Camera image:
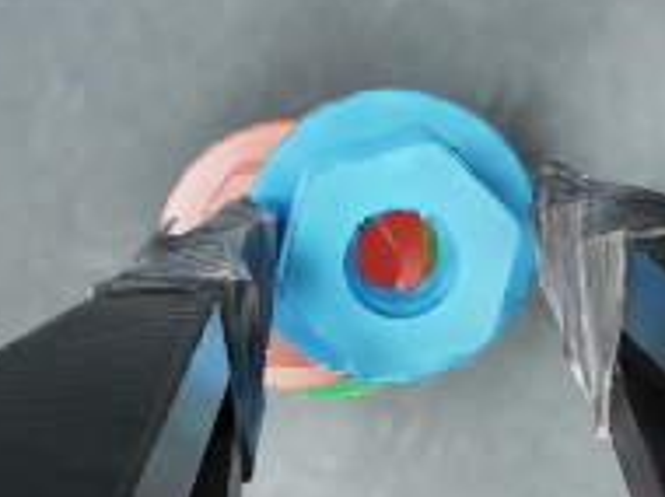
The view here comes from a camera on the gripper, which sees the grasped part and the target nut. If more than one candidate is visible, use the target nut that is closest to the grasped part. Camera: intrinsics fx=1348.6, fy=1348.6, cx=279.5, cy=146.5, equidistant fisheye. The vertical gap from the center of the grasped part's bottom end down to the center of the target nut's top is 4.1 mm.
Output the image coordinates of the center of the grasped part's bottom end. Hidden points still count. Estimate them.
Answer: (390, 235)
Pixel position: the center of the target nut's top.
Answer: (290, 271)
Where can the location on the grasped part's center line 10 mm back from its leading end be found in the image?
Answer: (399, 256)
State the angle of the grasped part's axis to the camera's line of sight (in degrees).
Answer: 14 degrees
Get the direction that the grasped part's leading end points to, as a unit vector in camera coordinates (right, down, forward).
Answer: [-0.01, -0.16, 0.99]
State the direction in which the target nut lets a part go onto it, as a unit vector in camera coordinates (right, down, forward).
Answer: [0.02, -0.09, 1.00]
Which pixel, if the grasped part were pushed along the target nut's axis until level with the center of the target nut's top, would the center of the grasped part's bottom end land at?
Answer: (388, 230)
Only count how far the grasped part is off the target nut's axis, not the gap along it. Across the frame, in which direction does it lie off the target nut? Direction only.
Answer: right
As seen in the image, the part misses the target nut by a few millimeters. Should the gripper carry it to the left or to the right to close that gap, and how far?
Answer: To the left, 11.6 mm
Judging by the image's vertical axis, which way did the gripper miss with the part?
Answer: Up
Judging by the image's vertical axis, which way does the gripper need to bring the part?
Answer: Down
